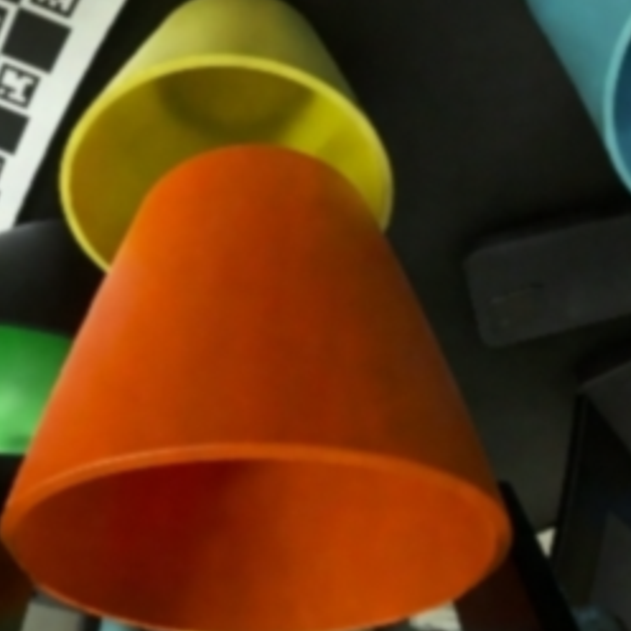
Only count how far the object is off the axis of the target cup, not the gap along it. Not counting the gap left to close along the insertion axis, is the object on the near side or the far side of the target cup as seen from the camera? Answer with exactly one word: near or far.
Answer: far
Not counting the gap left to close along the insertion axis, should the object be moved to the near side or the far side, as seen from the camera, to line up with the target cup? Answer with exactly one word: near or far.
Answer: near
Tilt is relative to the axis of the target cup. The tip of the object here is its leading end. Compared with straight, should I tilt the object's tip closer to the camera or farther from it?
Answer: Closer to the camera.
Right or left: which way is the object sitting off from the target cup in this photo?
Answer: right
